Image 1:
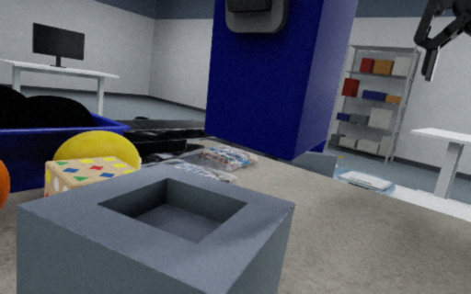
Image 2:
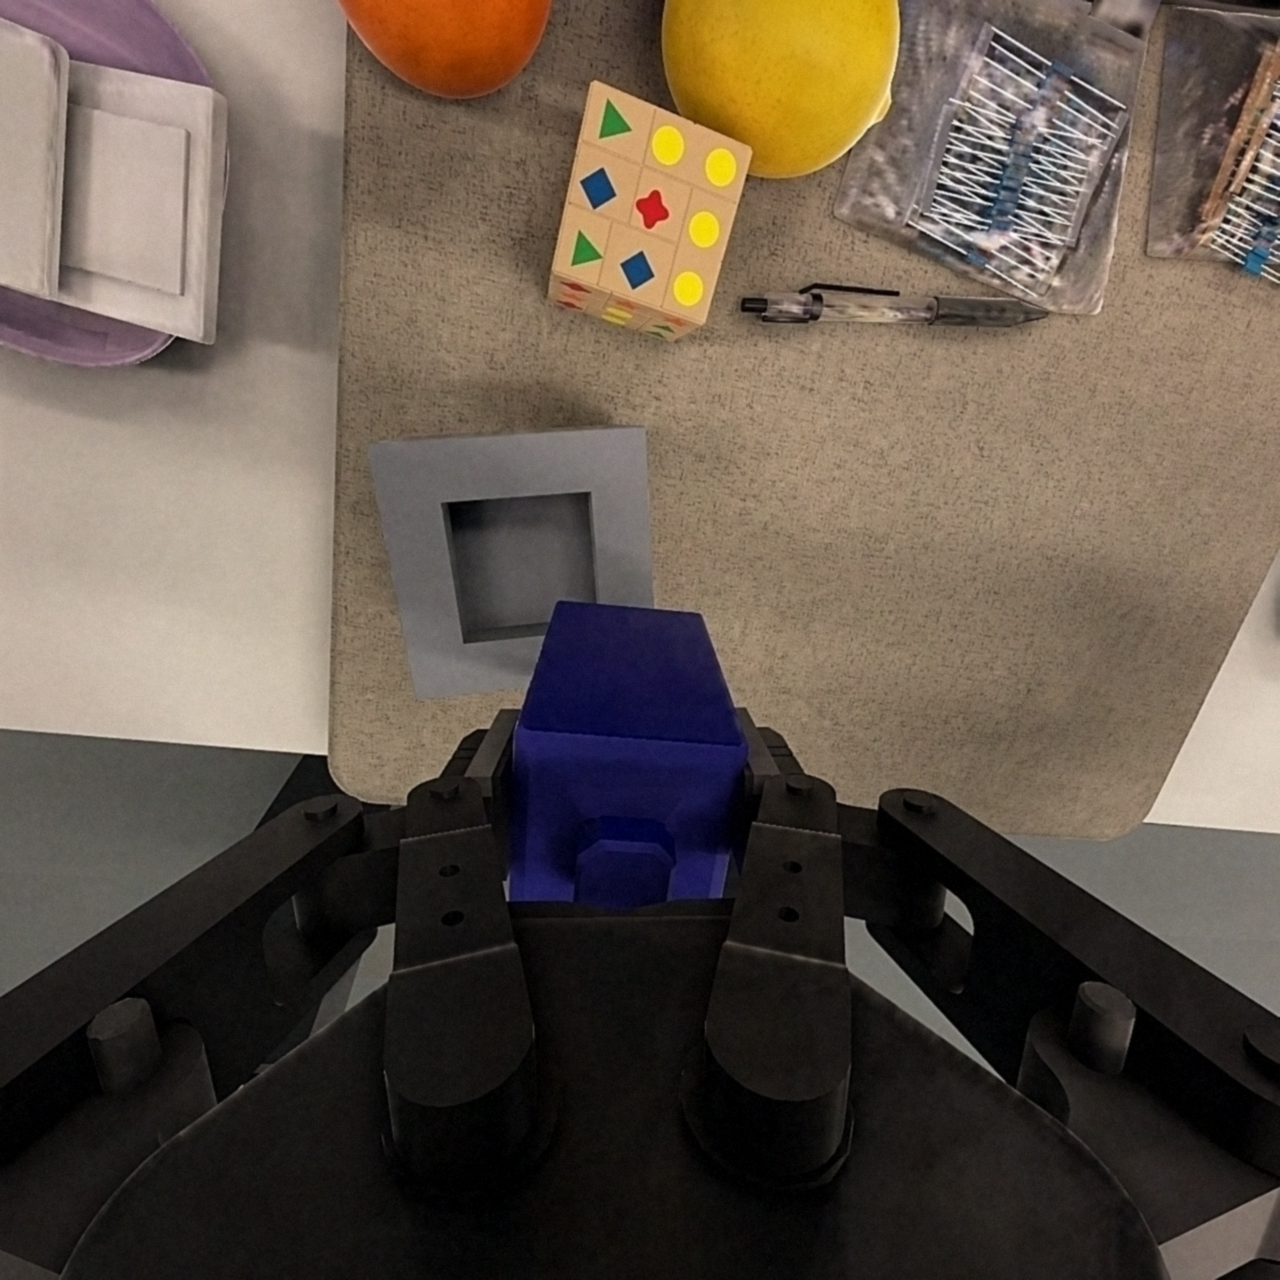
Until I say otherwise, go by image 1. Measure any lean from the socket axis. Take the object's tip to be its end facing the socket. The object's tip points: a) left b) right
b
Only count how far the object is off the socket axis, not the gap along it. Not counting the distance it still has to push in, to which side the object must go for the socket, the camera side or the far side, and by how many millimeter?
To the camera side, 14 mm.
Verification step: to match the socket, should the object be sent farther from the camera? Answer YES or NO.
NO
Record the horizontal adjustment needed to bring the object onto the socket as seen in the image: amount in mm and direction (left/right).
36 mm left
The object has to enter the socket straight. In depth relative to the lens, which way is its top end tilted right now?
Toward the lens
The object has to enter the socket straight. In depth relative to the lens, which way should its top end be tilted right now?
Away from the lens
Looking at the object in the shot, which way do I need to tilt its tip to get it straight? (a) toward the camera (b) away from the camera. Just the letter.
a
